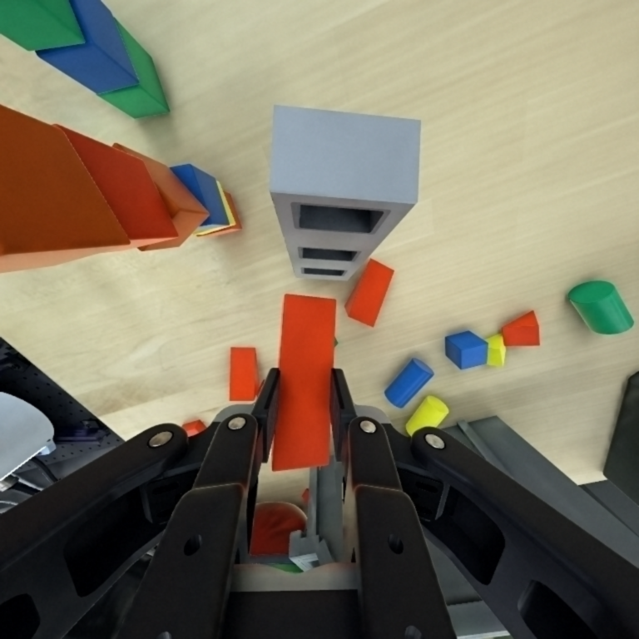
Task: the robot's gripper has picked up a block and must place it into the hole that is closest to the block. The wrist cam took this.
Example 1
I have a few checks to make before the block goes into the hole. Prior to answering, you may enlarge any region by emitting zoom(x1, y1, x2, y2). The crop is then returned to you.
zoom(110, 100, 460, 450)
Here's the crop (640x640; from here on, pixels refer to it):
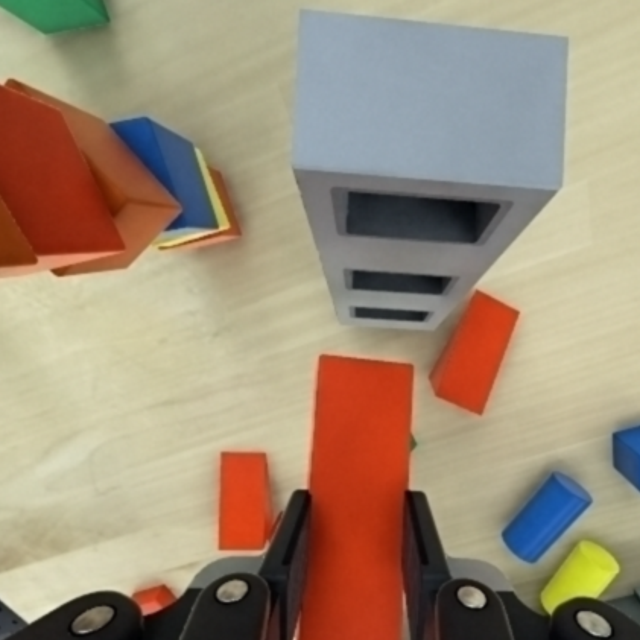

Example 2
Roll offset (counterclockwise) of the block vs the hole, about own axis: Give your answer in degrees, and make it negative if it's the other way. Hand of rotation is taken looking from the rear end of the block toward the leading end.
-12

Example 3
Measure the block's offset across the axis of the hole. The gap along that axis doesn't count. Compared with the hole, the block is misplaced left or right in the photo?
Left

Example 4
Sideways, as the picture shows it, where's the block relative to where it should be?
Too far left

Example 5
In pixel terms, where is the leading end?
(363, 363)

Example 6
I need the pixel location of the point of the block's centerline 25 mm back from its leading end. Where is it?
(359, 441)

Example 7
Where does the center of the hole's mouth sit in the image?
(399, 283)

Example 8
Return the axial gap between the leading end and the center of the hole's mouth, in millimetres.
27.2

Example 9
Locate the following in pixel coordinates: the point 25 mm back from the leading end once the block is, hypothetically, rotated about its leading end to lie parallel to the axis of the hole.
(359, 441)

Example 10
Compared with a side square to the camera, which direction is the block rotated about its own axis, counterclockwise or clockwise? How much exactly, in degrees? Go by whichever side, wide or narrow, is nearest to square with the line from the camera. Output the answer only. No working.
11° clockwise

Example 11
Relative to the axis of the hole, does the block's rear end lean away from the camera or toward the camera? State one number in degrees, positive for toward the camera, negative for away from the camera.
+4

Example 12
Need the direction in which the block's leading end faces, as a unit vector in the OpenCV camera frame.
[0.05, -0.99, 0.10]

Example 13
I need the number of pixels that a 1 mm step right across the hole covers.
3.0

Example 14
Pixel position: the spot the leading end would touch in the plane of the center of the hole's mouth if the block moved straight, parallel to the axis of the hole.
(368, 278)

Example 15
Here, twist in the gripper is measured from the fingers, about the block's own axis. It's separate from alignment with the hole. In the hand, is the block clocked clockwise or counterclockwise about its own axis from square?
clockwise

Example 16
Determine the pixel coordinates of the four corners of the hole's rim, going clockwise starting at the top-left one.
(350, 270), (453, 277), (441, 294), (352, 288)

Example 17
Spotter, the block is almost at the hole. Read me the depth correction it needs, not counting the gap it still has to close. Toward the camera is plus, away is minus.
-2.9 mm

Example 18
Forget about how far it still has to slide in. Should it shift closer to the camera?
No
